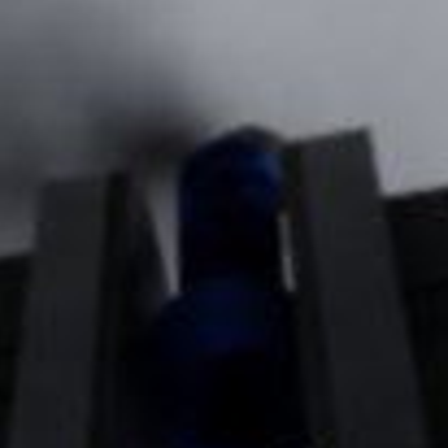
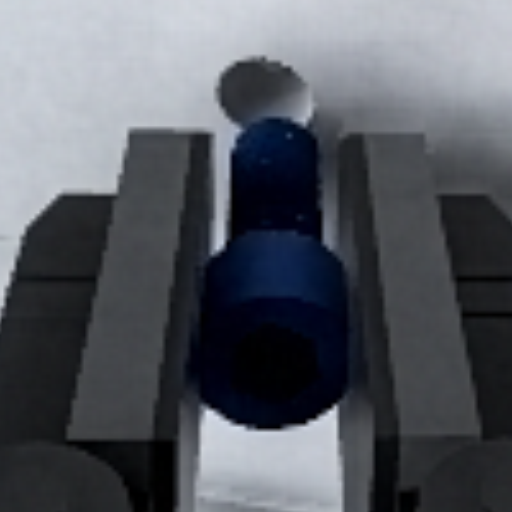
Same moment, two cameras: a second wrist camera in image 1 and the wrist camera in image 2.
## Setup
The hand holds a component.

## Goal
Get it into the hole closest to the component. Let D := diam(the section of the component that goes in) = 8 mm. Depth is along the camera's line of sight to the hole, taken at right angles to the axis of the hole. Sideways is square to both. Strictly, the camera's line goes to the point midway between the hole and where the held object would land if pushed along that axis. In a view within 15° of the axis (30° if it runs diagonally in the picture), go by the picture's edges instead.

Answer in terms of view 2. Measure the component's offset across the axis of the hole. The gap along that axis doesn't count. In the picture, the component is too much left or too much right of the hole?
Too much right
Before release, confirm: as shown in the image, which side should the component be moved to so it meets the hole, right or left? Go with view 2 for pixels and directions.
Left
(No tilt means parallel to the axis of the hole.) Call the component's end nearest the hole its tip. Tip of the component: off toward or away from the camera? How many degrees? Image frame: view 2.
Away, 12°
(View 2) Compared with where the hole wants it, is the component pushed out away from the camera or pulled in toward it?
Pushed out
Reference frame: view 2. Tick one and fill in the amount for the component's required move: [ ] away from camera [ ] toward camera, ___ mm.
Toward camera, 2 mm
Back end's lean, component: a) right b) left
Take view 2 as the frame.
a
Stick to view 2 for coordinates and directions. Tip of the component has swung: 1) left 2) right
1
